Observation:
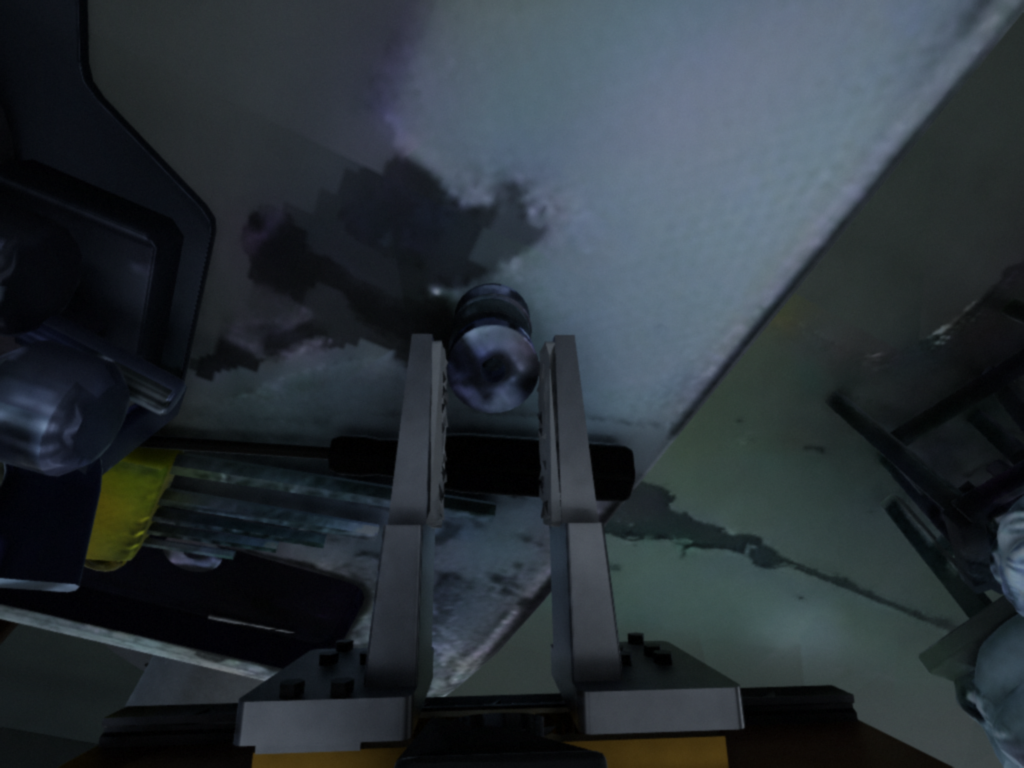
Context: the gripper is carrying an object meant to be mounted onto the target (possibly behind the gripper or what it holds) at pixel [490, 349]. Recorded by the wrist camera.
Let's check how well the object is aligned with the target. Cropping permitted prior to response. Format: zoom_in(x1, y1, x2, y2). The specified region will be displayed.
zoom_in(420, 280, 560, 420)
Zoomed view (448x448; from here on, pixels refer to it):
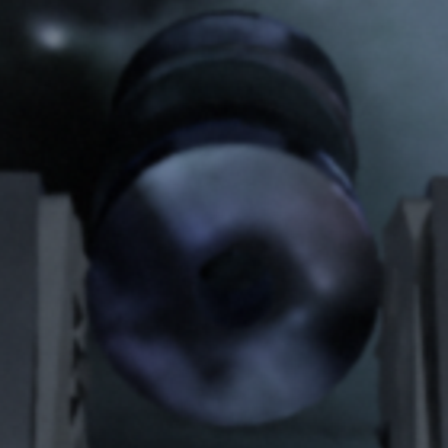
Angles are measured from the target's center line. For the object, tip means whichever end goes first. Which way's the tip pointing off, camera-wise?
Away from the camera.
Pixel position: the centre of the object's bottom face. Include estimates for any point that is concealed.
(232, 255)
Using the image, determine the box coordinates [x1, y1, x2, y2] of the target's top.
[92, 97, 359, 339]
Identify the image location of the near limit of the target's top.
(226, 96)
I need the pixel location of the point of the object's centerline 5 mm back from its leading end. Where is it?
(233, 274)
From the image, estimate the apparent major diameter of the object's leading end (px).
277 px
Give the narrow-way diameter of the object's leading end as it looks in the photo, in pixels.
265 px
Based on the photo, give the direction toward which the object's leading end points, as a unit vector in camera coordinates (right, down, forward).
[-0.05, -0.33, 0.94]
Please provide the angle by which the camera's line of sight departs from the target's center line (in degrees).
26°
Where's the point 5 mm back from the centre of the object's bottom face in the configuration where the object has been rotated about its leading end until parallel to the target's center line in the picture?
(232, 285)
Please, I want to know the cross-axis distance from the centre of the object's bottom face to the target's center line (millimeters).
0.5 mm
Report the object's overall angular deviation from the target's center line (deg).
11°
